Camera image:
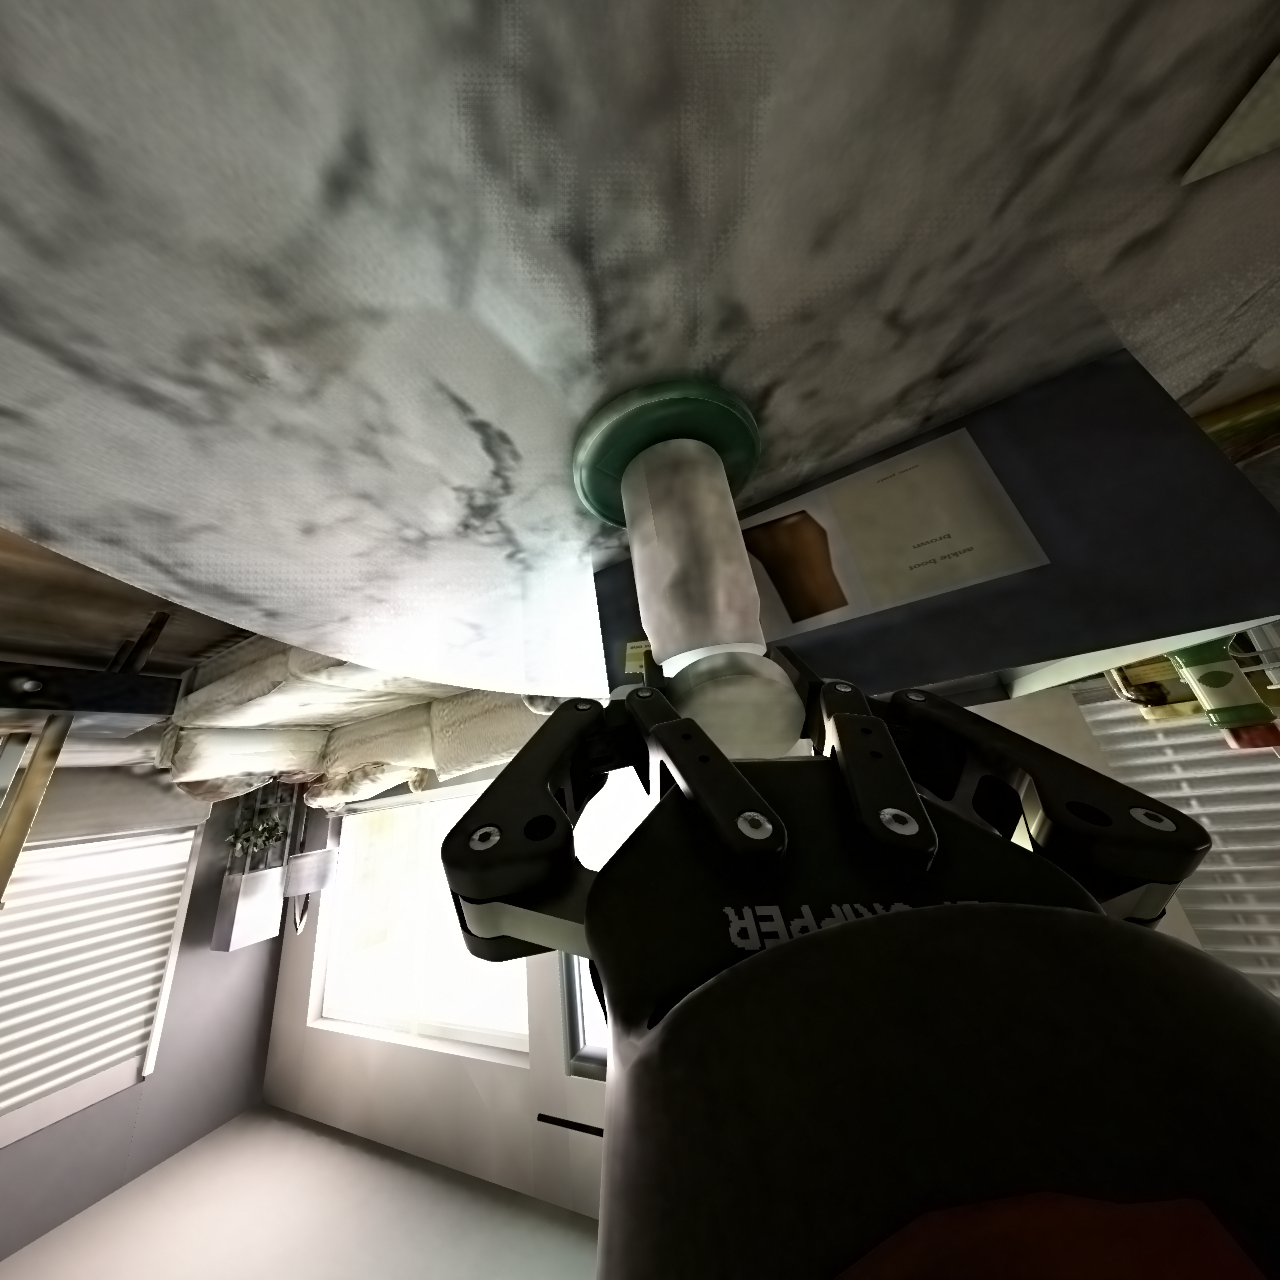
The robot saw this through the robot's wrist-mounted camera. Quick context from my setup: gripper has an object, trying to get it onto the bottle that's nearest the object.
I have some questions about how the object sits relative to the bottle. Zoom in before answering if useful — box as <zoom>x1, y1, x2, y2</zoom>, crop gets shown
<zoom>610, 600, 820, 810</zoom>
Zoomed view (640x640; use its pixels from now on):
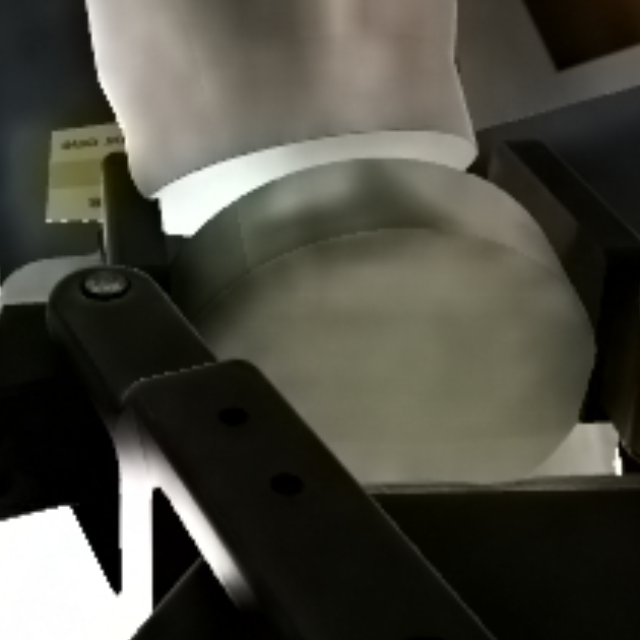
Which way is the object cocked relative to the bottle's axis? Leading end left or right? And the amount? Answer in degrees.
3 degrees left
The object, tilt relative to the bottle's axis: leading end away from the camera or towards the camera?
away
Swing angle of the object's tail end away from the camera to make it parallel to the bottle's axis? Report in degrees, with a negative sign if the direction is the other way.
38
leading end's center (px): [352, 321]
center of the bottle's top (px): [305, 189]
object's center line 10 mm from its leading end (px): [370, 381]
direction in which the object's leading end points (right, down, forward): [-0.02, -0.55, 0.84]
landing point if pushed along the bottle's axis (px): [323, 185]
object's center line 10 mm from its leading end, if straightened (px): [370, 404]
